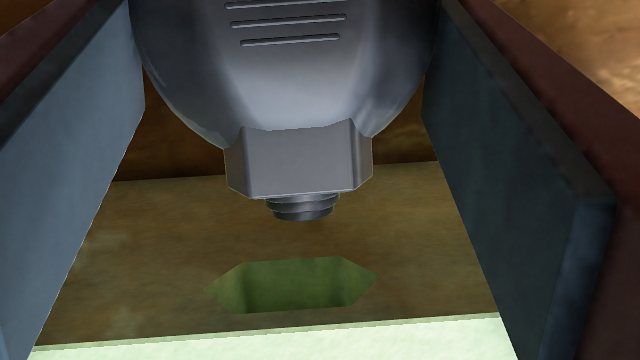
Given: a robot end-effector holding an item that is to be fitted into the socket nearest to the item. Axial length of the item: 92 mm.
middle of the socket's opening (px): (291, 282)
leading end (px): (302, 212)
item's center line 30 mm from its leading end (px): (287, 15)
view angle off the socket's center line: 67.8°
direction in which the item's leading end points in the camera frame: [0.07, 0.96, 0.26]
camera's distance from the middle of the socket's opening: 10.5 cm
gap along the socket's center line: 9 mm
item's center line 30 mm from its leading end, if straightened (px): (290, 15)
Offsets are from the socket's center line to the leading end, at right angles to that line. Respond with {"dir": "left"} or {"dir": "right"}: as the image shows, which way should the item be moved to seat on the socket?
{"dir": "left"}
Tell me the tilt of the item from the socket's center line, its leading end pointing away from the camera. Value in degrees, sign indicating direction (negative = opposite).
+1.2
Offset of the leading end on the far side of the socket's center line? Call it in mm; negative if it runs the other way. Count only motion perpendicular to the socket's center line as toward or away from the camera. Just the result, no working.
+6
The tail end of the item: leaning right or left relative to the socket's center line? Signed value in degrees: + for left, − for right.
+0.9
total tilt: 1.5°
